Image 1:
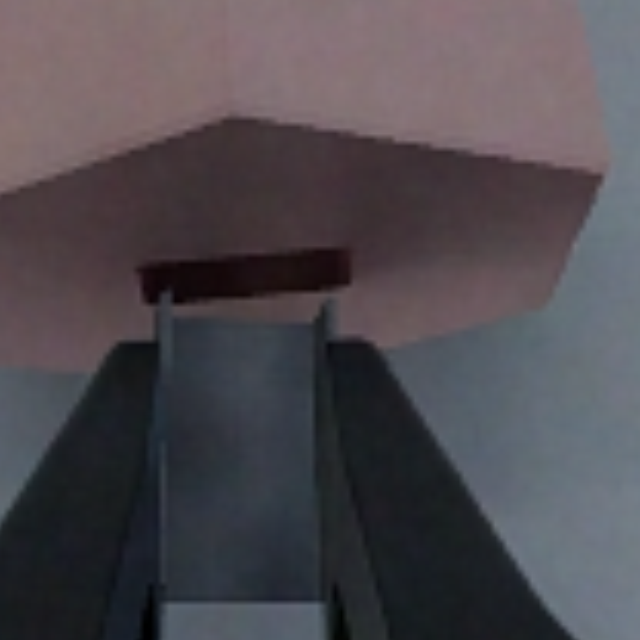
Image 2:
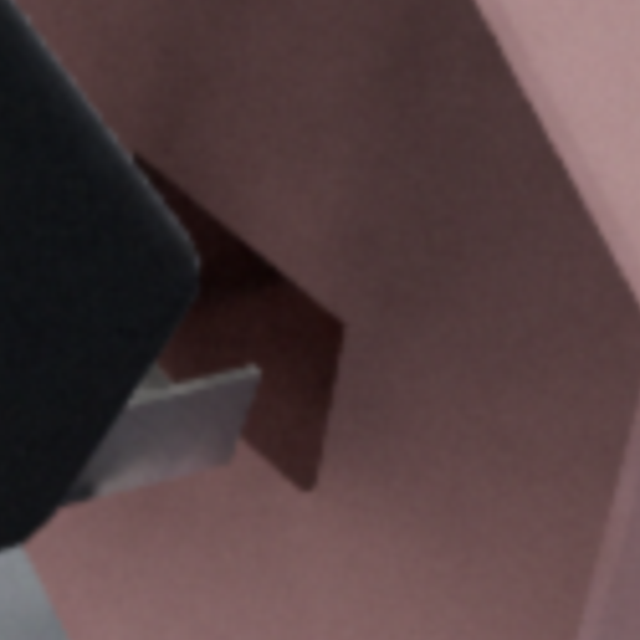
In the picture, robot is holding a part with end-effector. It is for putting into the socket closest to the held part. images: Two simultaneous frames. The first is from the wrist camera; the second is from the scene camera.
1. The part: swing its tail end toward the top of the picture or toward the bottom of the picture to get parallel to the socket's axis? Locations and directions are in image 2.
Down

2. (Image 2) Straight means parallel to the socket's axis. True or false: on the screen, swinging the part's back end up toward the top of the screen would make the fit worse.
True

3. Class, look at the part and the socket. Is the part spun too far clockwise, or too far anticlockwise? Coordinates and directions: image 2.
clockwise

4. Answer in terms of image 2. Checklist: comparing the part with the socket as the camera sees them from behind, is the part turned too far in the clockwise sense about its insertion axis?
Yes
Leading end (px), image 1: [242, 308]
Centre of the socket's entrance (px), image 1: [246, 277]
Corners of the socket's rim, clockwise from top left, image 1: [134, 265], [354, 245], [350, 288], [145, 306]
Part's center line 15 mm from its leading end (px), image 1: [245, 524]
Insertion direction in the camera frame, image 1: [-0.10, -0.87, 0.49]
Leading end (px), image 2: [172, 326]
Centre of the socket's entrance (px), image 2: [221, 323]
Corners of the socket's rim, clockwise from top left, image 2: [132, 149], [345, 325], [313, 501], [110, 322]
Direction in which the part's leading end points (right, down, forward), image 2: [0.85, -0.27, 0.45]
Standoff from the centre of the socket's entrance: 2 mm
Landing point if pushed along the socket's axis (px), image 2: [216, 313]
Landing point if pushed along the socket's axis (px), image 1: [240, 276]

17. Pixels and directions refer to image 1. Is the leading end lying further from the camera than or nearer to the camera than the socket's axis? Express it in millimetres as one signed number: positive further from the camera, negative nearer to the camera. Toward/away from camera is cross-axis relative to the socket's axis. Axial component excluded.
0
